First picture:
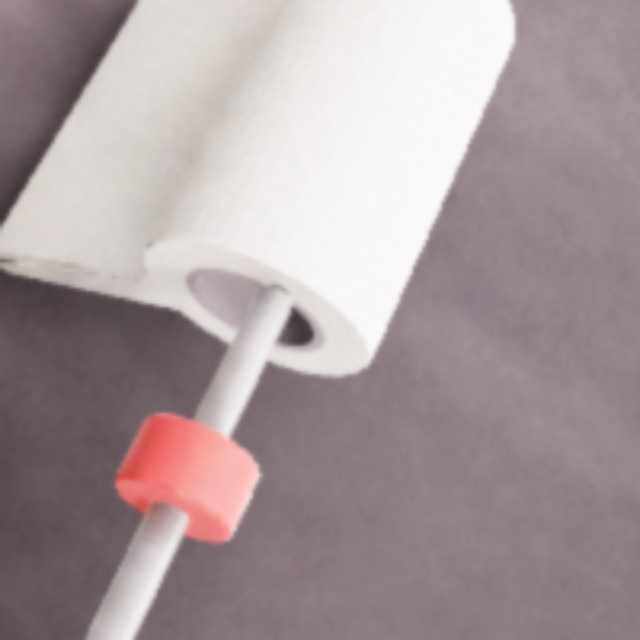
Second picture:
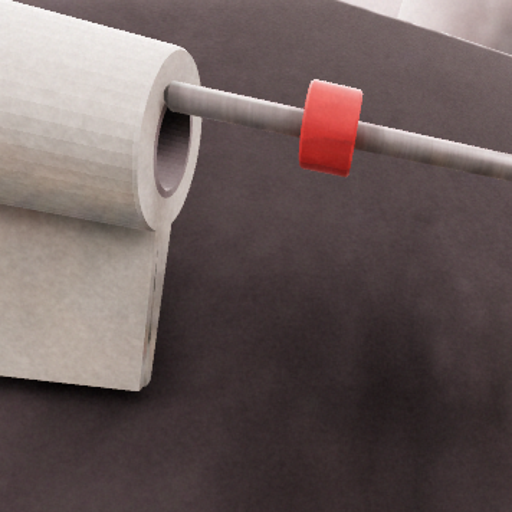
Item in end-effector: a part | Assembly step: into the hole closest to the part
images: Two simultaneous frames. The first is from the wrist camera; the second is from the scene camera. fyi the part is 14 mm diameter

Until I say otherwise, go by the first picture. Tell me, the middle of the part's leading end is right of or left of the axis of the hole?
Right
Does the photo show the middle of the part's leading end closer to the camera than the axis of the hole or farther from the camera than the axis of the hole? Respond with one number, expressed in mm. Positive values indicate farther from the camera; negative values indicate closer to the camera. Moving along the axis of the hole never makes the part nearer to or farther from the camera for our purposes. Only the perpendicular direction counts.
-10
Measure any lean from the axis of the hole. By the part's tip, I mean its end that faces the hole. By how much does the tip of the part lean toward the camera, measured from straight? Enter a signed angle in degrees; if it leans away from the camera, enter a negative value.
-3°
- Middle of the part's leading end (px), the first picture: (278, 290)
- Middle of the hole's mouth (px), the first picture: (254, 310)
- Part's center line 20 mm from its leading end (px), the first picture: (206, 438)
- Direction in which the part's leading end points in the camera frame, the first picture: [0.41, -0.79, 0.46]
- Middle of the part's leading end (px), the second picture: (167, 94)
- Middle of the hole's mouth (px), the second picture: (174, 143)
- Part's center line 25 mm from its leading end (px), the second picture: (331, 129)
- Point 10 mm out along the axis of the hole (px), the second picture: (235, 157)
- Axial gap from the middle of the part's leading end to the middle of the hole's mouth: 0 mm
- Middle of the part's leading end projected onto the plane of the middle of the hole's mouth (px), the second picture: (164, 94)
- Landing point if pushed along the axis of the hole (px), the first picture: (279, 288)
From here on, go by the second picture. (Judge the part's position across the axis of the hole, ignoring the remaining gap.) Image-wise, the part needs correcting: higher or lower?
Lower
